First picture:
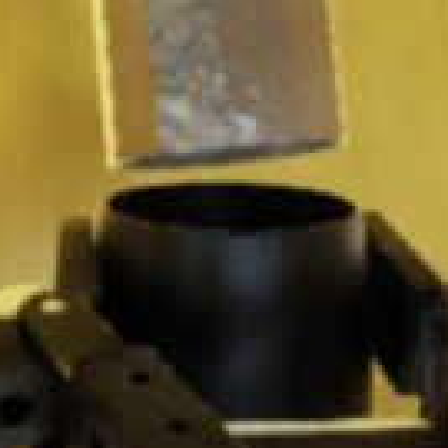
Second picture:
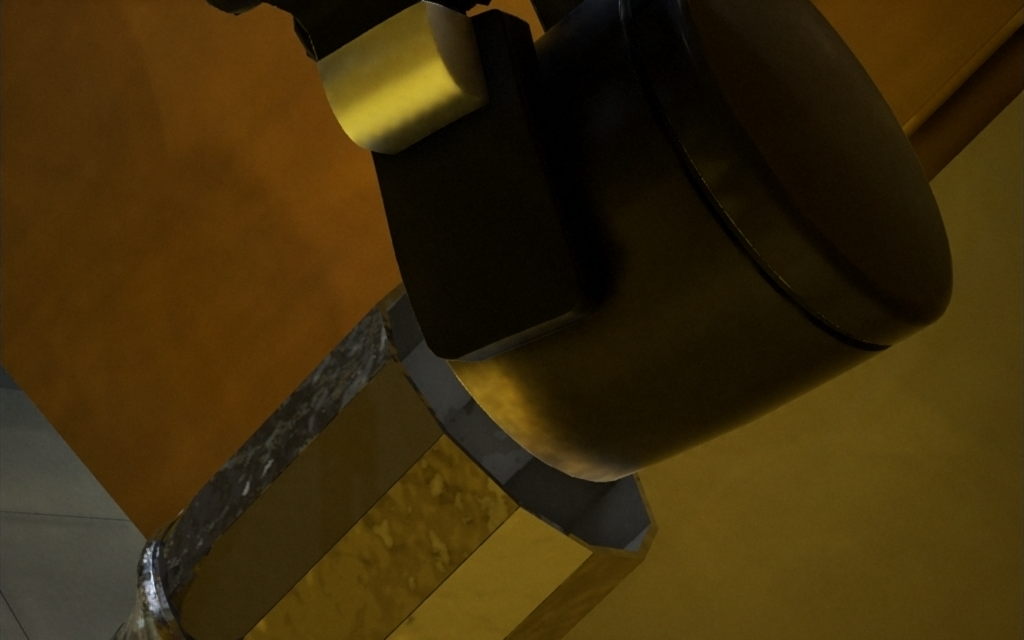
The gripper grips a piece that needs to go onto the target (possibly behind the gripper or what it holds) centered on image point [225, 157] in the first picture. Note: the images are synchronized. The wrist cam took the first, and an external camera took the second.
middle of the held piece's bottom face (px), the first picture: (227, 201)
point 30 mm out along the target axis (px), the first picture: (240, 299)
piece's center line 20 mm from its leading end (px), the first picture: (226, 297)
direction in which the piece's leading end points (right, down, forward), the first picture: [-0.01, -0.98, -0.17]
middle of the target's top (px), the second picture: (522, 418)
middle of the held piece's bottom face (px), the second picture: (520, 315)
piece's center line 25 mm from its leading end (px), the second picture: (665, 220)
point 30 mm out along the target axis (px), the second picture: (675, 263)
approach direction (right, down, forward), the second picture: [-0.66, 0.68, 0.30]
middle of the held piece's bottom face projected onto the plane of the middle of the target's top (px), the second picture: (472, 364)
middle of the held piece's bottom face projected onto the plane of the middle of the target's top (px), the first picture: (222, 153)
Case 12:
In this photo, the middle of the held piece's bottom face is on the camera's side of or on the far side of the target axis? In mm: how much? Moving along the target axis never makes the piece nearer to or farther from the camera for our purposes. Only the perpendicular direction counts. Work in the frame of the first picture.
9.9 mm to the camera's side
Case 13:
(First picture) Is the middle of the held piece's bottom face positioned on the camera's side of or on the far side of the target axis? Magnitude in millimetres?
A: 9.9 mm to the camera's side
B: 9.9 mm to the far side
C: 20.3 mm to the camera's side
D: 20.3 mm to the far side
A
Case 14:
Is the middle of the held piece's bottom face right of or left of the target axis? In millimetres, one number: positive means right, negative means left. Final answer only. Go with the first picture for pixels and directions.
-0.5
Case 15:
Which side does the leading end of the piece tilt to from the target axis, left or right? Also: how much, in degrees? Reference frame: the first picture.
7 deg right
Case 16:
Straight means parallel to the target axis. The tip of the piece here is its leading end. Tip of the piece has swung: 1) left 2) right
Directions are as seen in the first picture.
2
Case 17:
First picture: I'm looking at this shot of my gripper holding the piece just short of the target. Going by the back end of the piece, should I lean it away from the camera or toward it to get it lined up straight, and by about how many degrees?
Toward the camera, 13°
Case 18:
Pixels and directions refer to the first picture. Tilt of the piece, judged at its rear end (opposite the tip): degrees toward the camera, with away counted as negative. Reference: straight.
-13°
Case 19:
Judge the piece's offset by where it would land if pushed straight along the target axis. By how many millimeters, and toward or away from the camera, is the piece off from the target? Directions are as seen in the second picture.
1.4 mm away from the camera.
